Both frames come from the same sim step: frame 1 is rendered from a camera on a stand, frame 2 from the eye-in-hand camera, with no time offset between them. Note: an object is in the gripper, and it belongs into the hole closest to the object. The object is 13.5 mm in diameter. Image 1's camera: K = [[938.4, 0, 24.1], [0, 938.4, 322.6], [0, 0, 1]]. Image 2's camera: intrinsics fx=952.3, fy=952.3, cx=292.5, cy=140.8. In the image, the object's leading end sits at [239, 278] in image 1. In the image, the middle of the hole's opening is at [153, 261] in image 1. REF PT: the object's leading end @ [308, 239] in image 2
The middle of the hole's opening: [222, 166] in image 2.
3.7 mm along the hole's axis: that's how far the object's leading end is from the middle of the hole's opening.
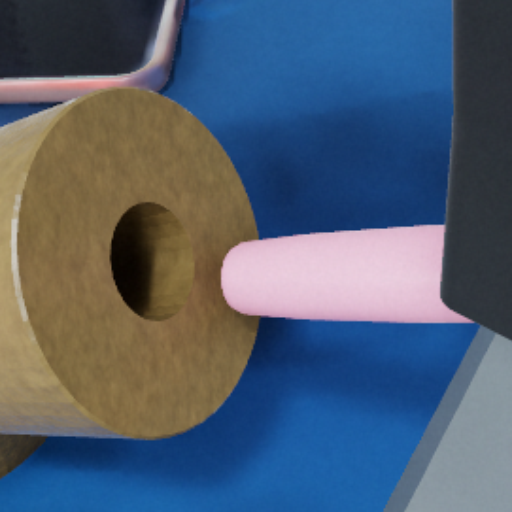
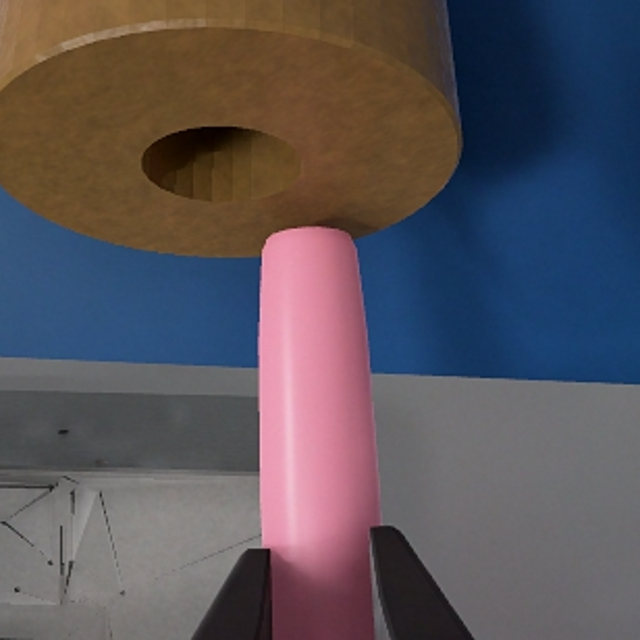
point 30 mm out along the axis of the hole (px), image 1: [321, 234]
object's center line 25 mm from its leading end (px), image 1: [389, 275]
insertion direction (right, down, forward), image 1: [-0.62, 0.07, 0.78]
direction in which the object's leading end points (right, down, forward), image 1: [-0.70, -0.02, 0.71]
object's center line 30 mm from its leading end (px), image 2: [320, 494]
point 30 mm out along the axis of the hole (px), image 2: [215, 432]
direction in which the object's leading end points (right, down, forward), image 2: [-0.04, -0.93, 0.37]
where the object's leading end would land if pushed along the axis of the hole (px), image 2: [308, 212]
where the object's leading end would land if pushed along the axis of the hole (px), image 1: [221, 280]

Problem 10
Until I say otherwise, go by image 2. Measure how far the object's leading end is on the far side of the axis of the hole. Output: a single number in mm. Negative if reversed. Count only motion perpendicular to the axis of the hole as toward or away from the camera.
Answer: 12.4

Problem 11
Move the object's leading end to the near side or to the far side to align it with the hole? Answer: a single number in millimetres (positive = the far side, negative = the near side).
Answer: -12.4

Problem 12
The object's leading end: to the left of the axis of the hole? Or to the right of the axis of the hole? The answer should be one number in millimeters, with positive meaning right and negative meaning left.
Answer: 10.3

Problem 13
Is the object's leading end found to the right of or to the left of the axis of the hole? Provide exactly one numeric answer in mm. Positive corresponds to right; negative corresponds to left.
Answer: 10.3

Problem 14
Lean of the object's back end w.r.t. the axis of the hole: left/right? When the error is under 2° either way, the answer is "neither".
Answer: neither

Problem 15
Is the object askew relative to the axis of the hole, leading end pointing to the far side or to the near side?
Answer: near side

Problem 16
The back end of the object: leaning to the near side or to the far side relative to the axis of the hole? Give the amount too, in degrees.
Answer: far side, 7.6°
